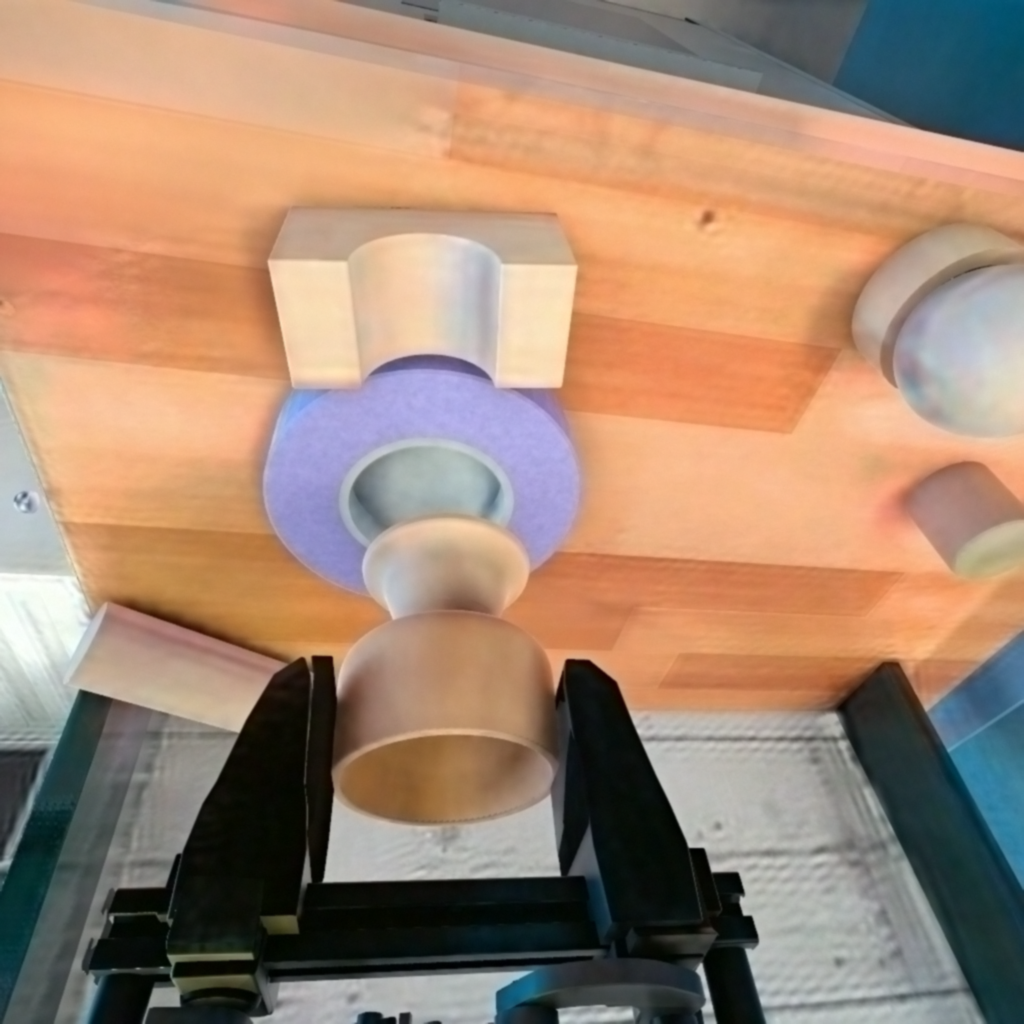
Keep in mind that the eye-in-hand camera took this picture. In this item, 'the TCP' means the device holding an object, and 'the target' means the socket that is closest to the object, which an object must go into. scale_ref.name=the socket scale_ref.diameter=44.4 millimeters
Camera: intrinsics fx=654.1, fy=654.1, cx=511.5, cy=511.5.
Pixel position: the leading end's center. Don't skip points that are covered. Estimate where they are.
[447, 569]

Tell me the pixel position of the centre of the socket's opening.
[427, 506]

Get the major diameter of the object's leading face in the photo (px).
166 px

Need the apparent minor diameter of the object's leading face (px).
107 px

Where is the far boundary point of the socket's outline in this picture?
[429, 558]

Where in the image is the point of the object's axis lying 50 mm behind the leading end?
[447, 757]

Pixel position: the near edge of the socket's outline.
[425, 445]

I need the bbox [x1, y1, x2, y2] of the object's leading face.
[363, 511, 529, 618]

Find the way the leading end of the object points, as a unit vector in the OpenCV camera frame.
[-0.07, -0.71, 0.70]

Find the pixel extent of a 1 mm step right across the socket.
3.5

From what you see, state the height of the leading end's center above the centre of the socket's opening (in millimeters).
26 mm

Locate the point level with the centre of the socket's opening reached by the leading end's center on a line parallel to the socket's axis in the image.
[444, 501]

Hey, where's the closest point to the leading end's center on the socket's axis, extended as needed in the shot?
[428, 574]

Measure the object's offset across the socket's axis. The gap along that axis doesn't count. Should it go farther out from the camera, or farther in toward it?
Farther out from the camera, 2 mm.

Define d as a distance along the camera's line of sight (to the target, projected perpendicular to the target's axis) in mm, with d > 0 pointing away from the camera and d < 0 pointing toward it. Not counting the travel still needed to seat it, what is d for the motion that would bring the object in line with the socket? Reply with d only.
2

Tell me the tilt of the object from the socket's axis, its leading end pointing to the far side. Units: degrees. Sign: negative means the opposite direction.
-1

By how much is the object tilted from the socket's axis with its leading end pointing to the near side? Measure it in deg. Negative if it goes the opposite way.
+1

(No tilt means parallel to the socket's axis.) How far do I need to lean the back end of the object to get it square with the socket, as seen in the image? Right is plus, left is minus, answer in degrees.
2°
